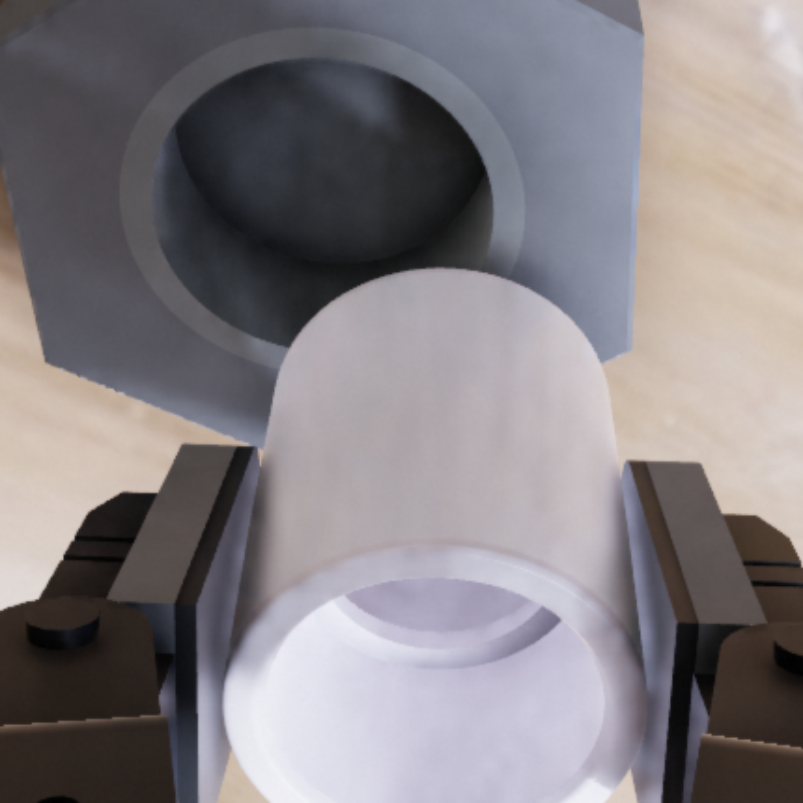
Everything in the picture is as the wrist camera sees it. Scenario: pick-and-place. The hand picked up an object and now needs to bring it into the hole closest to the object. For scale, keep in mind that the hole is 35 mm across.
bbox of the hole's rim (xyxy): [151, 58, 493, 352]
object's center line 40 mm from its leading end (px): (435, 685)
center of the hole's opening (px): (322, 214)
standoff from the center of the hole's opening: 14 mm

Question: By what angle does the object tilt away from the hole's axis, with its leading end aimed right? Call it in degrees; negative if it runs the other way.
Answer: 0
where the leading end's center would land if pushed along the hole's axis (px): (443, 332)
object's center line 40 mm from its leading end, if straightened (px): (433, 715)

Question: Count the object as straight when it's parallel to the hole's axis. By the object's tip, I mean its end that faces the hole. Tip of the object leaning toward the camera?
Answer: No

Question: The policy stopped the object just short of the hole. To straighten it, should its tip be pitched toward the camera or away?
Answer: Its tip should be pitched toward the camera.

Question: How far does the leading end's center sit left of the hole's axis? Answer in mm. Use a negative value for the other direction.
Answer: -14

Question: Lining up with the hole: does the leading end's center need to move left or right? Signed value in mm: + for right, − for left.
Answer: -14
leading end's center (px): (441, 413)
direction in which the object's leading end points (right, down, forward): [0.02, -0.54, 0.84]

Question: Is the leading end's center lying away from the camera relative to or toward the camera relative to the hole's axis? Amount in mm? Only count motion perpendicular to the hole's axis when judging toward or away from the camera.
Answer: away, 14 mm
